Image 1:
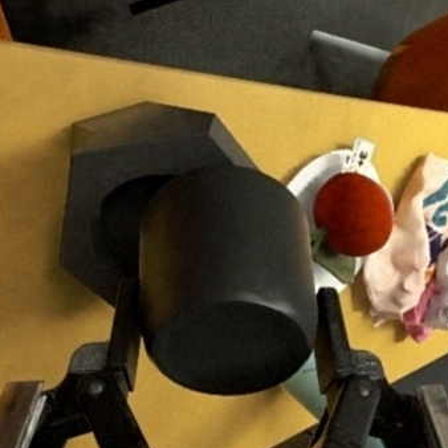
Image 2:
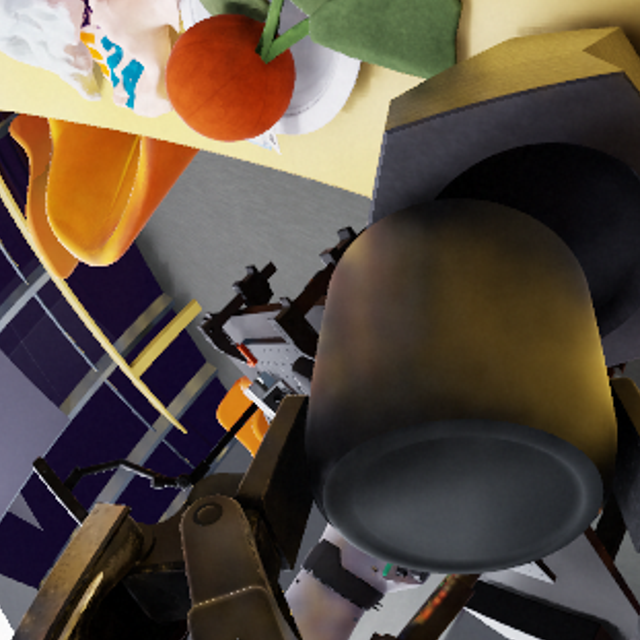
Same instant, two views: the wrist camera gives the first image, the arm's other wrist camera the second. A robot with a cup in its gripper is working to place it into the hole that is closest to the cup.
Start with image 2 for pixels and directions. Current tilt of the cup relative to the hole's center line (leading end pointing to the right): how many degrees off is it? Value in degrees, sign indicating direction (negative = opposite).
2
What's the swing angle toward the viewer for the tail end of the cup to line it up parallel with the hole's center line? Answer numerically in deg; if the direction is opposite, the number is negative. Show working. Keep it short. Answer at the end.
If it were straight, the cup would be seen about 40° from end-on
It's seen about 34° from end-on
Its tail end leans 40 - 34 = 6° toward the viewer, so its leading end points away from the viewer
Answer: -6
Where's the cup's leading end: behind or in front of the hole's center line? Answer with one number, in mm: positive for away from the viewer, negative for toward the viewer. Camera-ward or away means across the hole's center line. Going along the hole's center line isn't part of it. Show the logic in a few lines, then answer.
Image 2: leading end at (459,322), hole at (545,266)
Image 1: leading end at (225,240), hole at (172,249)
Let g be the gap along the axis, d the offset away from image 2's camera, and s the offset to the right in image 2
s ≈ -29.9 mm
In image 2 it looks 5.4 mm out along the axis: 0.59 g + 0.79 d + 0.14 s = 5.4
In image 1 it looks -12.2 mm out along the axis: 0.53 g - 0.74 d + 0.41 s = -12.2
Solving: g = 8.3 mm, d = 5.9 mm
Answer: 5.9
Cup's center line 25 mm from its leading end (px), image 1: (226,274)
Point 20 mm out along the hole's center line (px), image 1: (165,271)
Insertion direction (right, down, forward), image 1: [0.01, -0.58, 0.81]
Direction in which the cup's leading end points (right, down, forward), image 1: [-0.05, -0.67, 0.74]
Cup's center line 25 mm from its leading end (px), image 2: (461,375)
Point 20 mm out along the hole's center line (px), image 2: (561,306)
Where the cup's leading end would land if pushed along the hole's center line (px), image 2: (456,305)
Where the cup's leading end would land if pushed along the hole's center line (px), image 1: (226,233)
